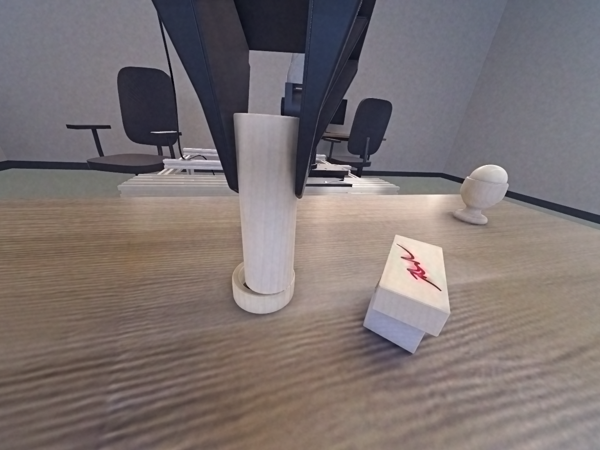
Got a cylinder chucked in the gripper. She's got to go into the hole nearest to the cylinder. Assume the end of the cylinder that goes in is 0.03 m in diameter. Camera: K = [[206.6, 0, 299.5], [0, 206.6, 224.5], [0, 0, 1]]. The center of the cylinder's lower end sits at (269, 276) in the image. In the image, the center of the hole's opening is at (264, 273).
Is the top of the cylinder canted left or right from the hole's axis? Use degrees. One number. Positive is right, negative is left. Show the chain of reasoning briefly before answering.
Lower end at (269, 276)
50 mm back along its center line: (269, 202)
If it were straight, that would be at (270, 203)
The difference has a component of 1.6 px left
At about 1.89 px/mm, that's 1.6 / 1.89 = 0.8 mm
Its top leans asin(0.8 / 50) = 1° that way, so its lower end points right
Final answer: -1
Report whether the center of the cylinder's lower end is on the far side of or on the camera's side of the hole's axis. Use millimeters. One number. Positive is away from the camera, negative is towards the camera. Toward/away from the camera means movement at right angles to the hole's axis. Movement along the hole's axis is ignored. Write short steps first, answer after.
Lower end at (269, 276), hole at (264, 273)
Gap along the axis ≈ 4.3 mm
Pushed straight in, it lands at (269, 282)
Its miss has a component of 9.0 px towards the camera
Scale that way ≈ 1.01 px/mm
Offset = 9.0 / 1.01 = 8.9 mm
Final answer: -8.9
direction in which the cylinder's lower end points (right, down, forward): [-0.06, 0.90, 0.43]
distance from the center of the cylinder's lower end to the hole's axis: 9.5 mm
